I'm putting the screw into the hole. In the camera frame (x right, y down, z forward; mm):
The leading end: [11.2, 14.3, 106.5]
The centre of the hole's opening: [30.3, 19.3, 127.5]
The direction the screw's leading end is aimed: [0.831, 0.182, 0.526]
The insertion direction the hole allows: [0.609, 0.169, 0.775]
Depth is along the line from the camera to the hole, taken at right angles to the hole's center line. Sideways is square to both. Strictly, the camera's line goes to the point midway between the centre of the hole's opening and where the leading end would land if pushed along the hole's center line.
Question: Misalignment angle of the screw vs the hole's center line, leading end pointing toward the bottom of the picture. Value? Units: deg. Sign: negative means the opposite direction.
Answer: 1
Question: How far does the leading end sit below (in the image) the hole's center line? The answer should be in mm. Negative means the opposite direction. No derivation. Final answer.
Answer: -0.1
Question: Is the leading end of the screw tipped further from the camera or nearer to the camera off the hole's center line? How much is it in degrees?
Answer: Nearer, 19°
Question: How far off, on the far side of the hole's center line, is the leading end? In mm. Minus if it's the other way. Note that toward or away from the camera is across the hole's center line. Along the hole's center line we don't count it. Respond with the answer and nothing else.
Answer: 2.1
